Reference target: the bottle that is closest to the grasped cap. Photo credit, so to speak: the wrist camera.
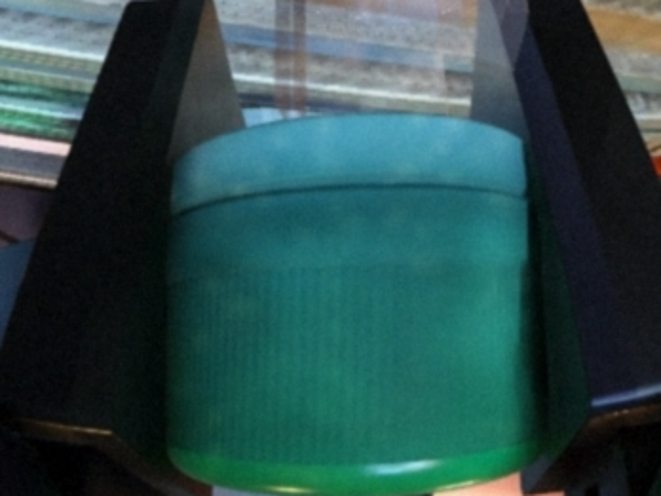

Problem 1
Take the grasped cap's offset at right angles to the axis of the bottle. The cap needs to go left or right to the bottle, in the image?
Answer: Right
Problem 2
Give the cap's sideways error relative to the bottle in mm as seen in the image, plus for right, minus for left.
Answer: -4.3 mm
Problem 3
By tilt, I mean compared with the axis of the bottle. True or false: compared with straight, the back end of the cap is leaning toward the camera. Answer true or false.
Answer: true
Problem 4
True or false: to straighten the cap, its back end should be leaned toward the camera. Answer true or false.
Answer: false
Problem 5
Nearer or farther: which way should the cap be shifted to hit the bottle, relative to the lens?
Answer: Farther
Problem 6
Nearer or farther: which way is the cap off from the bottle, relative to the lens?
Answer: Nearer
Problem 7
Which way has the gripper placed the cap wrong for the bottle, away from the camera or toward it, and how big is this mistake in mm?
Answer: Toward the camera, 1.7 mm.
